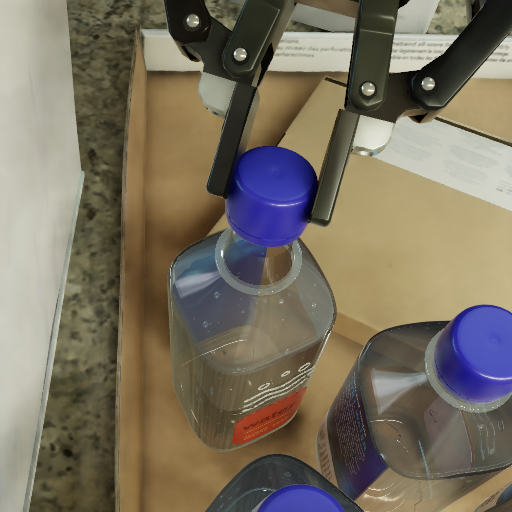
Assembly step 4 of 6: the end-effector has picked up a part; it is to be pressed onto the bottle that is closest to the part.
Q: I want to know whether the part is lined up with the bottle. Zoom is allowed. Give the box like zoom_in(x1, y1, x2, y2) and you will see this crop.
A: zoom_in(190, 160, 340, 310)
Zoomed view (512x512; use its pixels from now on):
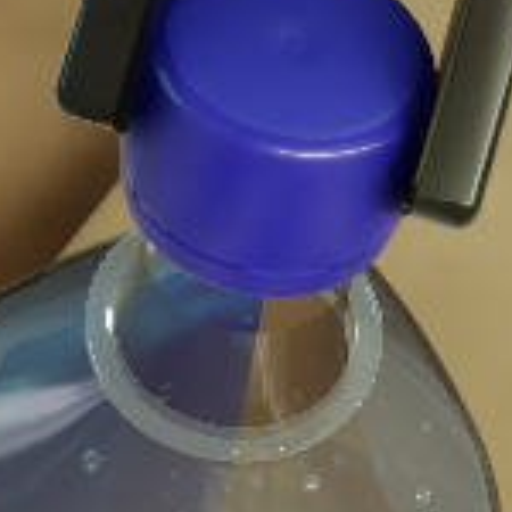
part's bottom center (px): [259, 193]
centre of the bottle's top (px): [250, 238]
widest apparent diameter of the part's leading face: 282 px
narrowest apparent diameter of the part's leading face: 206 px
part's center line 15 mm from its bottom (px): [283, 92]
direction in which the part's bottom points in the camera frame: [-0.15, 0.62, 0.77]
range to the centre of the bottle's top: 26.2 cm
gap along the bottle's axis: 4.5 mm
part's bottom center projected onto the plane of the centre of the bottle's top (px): [255, 216]
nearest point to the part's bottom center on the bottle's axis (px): [254, 215]

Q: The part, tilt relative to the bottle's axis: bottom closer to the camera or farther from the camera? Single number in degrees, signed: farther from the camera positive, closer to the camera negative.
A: -10

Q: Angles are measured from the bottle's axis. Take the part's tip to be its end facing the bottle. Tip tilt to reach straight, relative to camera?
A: 10° away from the camera.

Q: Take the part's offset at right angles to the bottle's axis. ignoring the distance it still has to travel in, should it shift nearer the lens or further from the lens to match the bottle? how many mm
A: nearer the lens, 2.7 mm
